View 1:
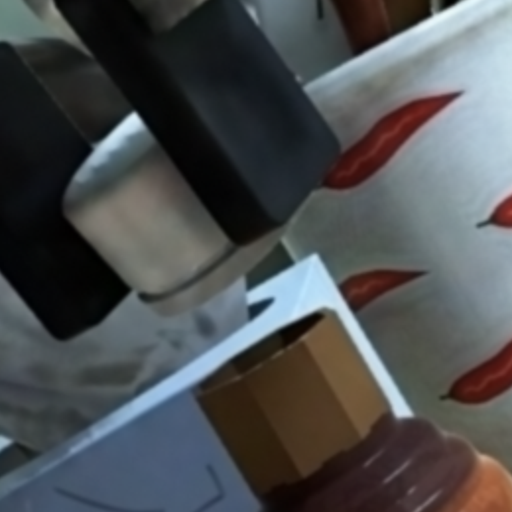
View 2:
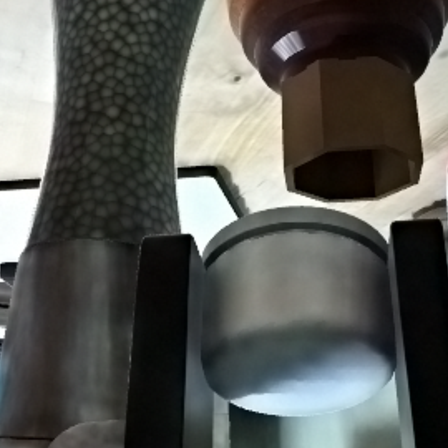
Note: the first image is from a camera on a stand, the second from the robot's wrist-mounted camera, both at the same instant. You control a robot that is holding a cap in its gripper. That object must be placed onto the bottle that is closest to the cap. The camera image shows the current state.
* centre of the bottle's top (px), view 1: (261, 350)
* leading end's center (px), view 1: (235, 234)
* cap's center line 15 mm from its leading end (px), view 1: (159, 157)
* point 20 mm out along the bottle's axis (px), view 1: (190, 231)
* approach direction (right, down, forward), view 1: [0.49, 0.86, 0.11]
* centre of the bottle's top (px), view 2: (353, 176)
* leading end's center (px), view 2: (296, 268)
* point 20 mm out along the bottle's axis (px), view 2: (361, 291)
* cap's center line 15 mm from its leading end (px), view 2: (299, 351)
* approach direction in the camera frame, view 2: [-0.04, -0.87, 0.49]
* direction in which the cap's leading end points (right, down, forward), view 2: [-0.03, -0.65, 0.76]
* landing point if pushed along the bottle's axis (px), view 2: (293, 170)
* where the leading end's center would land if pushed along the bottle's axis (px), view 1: (298, 339)
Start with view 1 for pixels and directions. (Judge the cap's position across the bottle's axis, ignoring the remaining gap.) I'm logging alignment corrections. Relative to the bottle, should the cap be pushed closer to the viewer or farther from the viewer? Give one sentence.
It should be pushed farther from the viewer.
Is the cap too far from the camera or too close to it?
Too close to the camera, by 9 mm.
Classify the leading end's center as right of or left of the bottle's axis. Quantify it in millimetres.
right, 5 mm
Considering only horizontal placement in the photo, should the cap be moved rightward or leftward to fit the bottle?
It should be moved leftward.
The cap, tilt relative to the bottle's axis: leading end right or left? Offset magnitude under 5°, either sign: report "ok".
right
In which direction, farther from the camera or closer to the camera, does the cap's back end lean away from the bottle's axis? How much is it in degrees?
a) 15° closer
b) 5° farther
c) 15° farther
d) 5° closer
a
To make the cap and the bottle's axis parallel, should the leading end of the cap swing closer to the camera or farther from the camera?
closer
